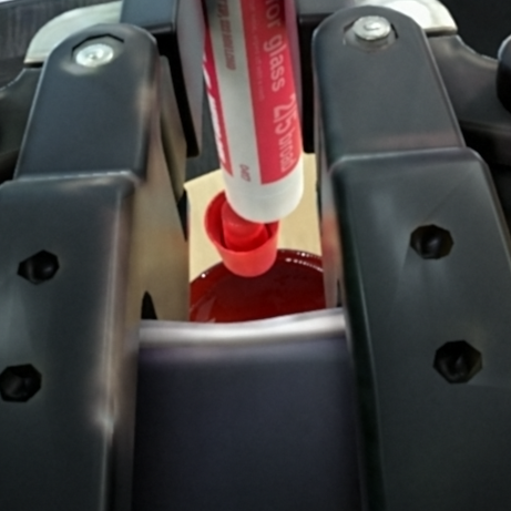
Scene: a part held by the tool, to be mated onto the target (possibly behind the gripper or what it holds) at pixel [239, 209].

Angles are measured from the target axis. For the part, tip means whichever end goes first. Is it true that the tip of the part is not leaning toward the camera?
No
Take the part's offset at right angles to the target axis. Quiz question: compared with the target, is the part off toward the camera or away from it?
Away from it
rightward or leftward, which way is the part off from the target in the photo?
rightward
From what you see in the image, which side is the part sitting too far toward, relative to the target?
The right
